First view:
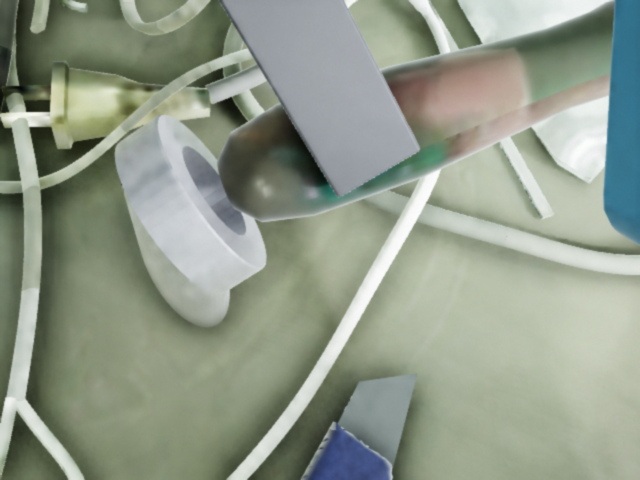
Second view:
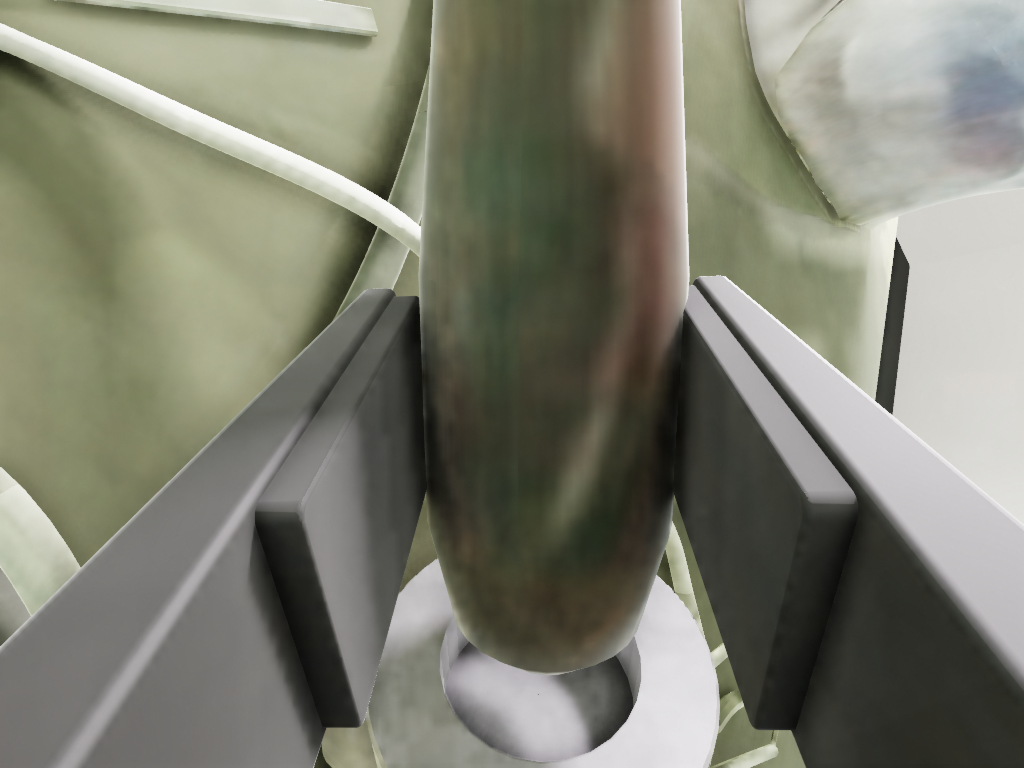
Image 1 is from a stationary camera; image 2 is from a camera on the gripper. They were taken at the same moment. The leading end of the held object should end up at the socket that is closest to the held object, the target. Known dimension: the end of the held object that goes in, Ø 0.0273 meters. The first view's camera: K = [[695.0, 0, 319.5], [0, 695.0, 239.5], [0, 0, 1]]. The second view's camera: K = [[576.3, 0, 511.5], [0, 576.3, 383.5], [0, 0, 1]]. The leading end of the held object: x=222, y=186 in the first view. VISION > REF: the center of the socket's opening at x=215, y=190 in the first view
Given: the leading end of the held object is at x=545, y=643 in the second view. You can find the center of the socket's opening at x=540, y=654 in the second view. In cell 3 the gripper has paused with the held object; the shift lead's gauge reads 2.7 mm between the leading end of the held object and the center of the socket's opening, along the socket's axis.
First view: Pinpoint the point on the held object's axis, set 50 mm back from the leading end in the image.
x=394, y=126
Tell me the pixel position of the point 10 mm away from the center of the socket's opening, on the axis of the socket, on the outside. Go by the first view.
x=244, y=171
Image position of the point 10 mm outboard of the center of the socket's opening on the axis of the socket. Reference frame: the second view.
x=541, y=609
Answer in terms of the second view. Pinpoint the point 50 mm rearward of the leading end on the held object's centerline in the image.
x=551, y=297
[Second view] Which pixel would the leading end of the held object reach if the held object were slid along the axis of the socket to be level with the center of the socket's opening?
x=544, y=654
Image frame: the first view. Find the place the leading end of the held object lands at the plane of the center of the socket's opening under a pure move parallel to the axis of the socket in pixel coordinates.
x=214, y=191
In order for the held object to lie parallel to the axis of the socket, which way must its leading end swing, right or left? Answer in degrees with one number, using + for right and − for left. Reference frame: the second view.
-1
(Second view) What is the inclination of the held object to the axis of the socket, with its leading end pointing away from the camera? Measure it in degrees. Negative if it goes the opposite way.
-15
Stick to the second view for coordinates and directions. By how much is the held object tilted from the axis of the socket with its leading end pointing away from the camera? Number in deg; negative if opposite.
-15
